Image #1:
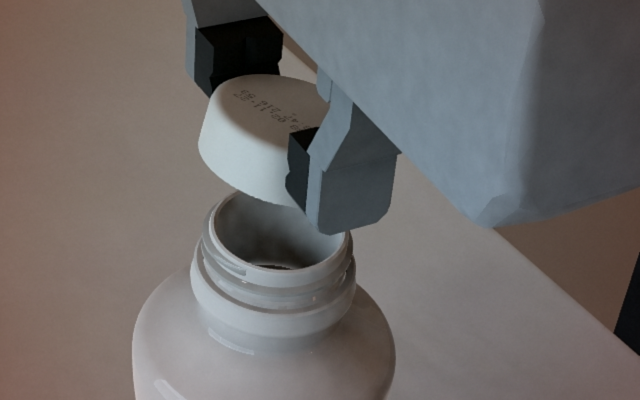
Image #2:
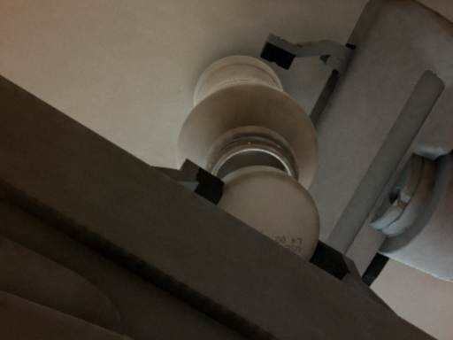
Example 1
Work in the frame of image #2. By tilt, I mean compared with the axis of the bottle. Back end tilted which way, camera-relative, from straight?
Toward the camera.
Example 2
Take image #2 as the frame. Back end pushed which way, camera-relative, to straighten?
Away from the camera.
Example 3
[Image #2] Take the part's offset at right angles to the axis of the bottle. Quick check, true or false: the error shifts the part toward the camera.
False
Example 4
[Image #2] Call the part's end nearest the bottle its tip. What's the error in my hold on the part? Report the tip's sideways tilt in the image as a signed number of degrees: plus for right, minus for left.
-5°
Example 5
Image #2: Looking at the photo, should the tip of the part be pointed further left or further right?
It should be pointed further right.
